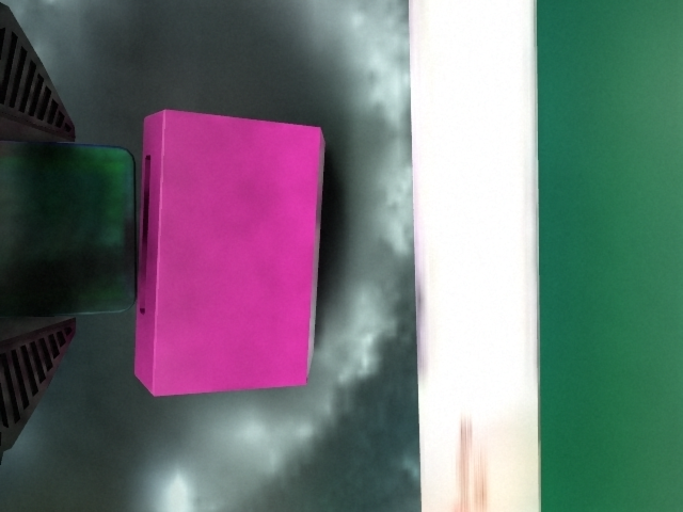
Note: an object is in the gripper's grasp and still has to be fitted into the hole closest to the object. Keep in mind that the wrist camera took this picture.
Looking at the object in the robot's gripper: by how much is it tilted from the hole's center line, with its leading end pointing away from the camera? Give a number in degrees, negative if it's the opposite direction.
1
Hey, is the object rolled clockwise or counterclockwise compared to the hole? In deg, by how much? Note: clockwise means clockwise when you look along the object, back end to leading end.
Counterclockwise, 3°
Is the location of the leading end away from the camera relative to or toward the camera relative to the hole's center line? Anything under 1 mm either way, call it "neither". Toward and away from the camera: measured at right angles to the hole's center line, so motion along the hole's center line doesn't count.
Toward
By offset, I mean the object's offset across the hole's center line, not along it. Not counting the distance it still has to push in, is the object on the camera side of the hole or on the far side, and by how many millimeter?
On the camera side, 8.8 mm.
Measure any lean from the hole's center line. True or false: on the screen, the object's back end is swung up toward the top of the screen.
False
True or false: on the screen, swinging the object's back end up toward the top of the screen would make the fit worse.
False
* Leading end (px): (134, 229)
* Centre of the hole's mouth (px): (145, 235)
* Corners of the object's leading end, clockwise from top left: (131, 154), (136, 152), (137, 306), (132, 304)
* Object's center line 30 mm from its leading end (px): (27, 229)
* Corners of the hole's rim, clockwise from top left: (145, 155), (150, 154), (144, 315), (139, 312)
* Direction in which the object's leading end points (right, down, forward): [0.87, -0.01, 0.49]
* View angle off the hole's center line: 77°
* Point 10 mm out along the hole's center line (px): (112, 234)
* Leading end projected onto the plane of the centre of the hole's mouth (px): (151, 230)
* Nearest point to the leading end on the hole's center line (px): (128, 234)
